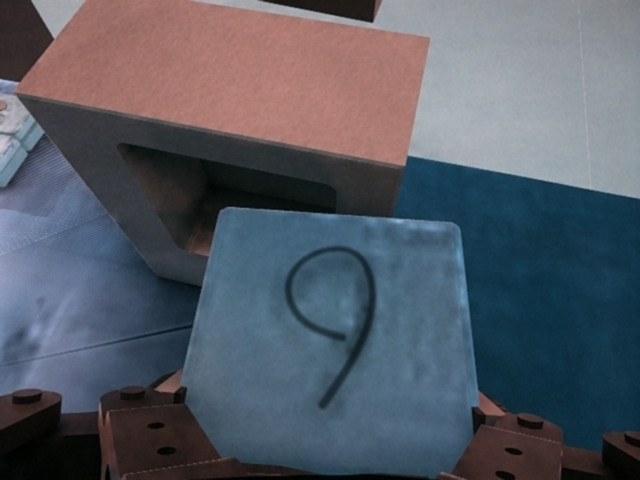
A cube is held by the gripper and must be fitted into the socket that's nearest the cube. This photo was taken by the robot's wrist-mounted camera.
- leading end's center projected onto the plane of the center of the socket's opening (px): (340, 241)
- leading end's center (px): (334, 264)
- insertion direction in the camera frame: [0.24, -0.85, 0.47]
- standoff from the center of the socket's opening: 9.4 mm
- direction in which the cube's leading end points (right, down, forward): [0.06, -0.88, 0.47]
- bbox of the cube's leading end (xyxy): [219, 203, 463, 305]
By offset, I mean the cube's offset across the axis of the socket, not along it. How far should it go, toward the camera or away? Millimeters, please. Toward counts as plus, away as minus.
-11.3 mm
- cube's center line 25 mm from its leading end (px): (331, 333)
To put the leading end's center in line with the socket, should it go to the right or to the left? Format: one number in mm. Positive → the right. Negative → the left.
-37.1
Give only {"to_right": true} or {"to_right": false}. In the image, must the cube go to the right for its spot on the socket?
{"to_right": false}
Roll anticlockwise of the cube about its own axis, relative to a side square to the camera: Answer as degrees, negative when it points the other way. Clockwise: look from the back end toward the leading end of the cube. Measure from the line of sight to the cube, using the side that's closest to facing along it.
-2
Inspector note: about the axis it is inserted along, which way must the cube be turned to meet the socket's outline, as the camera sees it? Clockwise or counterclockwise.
counterclockwise
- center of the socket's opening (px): (240, 224)
